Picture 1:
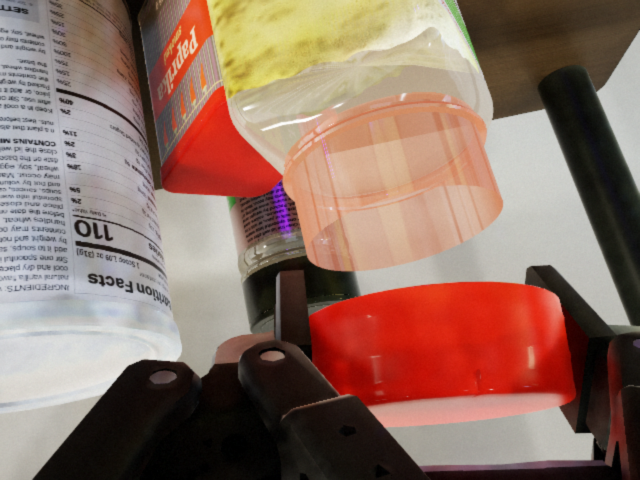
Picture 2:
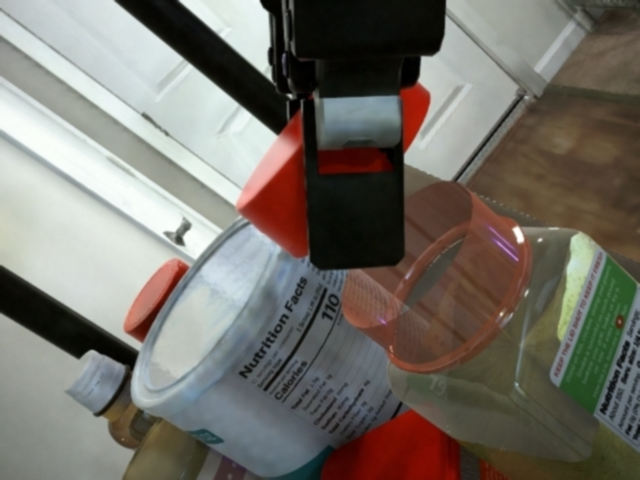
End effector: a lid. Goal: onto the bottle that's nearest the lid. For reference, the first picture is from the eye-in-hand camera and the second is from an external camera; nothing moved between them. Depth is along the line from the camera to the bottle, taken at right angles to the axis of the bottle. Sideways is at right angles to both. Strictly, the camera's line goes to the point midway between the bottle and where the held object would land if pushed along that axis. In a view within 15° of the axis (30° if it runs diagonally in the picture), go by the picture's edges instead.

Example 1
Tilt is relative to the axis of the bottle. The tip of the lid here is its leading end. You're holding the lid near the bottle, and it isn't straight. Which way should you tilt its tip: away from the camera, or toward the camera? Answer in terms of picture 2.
away
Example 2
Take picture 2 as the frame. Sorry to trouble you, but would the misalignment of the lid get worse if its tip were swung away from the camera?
No
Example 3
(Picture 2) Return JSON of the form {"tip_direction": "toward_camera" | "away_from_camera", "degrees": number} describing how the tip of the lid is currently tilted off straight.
{"tip_direction": "toward_camera", "degrees": 9}
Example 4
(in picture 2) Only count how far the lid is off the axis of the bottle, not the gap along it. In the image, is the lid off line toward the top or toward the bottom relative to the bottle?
Toward the top
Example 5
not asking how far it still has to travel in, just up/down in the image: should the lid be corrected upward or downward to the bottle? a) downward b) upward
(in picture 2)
a
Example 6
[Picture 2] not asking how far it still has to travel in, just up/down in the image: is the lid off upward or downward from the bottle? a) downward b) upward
b
